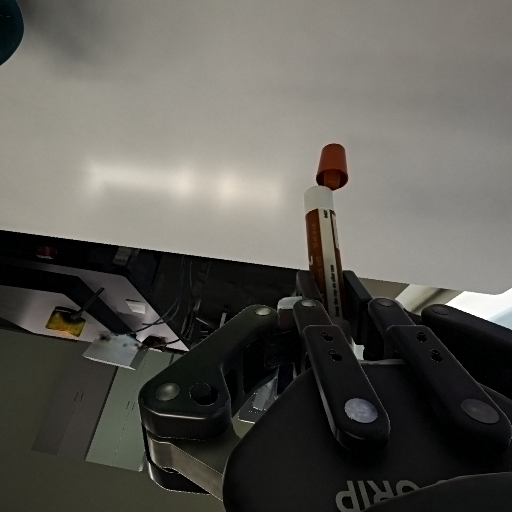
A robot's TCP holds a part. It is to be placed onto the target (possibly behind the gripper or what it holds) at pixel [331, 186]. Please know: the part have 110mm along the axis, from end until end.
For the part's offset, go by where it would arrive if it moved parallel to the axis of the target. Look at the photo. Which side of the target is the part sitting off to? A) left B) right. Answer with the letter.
A

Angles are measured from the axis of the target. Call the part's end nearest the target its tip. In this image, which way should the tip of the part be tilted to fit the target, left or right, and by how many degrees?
Right, 8 degrees

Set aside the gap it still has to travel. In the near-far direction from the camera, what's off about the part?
It's too far from the camera.

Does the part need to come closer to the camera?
Yes.

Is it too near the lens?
No
